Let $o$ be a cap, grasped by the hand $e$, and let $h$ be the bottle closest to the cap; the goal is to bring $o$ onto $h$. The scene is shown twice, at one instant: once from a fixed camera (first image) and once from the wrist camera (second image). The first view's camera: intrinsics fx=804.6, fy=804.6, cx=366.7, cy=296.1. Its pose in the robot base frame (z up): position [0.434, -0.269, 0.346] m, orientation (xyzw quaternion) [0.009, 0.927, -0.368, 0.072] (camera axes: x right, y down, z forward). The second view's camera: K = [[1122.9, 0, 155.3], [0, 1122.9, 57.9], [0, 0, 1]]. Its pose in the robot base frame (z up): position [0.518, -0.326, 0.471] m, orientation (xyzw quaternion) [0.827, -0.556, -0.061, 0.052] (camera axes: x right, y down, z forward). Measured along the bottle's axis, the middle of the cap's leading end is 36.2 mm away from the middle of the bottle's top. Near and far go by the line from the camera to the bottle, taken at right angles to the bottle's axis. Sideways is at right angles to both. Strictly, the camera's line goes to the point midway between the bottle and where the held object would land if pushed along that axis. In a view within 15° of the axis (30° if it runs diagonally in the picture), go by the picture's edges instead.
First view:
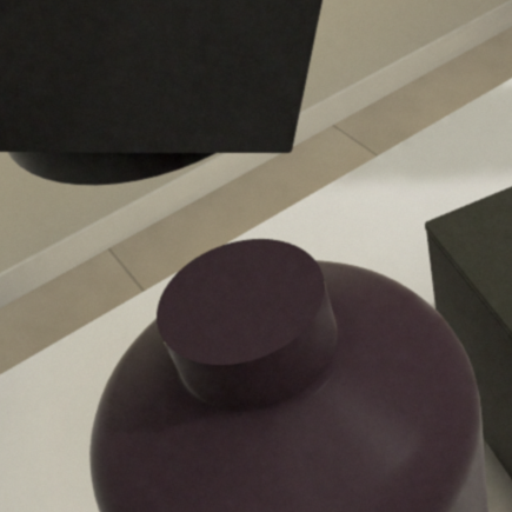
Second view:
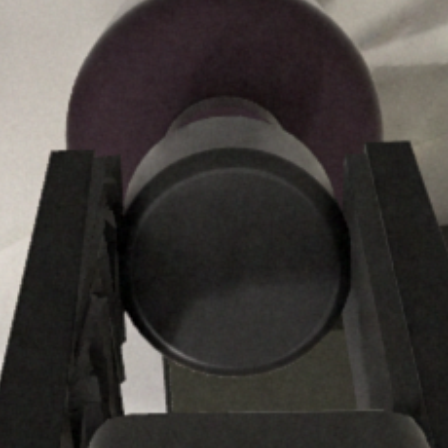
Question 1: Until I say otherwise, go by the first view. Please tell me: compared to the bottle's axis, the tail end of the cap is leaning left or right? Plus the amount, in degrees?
0°
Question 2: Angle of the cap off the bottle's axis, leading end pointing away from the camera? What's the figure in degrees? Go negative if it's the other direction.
0
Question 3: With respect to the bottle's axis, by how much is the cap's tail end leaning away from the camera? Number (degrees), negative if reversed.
0
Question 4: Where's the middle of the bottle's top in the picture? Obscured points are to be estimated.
[240, 297]
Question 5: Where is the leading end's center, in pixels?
[147, 96]
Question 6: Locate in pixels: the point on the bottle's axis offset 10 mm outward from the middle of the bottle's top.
[222, 249]
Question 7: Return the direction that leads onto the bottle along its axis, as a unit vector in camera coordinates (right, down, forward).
[0.14, 0.68, 0.72]
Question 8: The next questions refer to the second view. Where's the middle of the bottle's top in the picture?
[226, 173]
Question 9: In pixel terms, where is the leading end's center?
[229, 219]
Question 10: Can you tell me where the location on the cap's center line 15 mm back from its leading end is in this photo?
[232, 250]
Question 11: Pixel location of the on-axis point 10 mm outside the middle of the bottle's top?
[227, 187]
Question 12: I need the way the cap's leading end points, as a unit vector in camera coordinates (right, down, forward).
[0.04, -0.16, 0.99]
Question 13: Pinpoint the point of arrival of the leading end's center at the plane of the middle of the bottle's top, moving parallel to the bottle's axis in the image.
[225, 163]
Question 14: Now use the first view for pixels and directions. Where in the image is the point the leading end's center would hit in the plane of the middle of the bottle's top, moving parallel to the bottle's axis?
[228, 302]
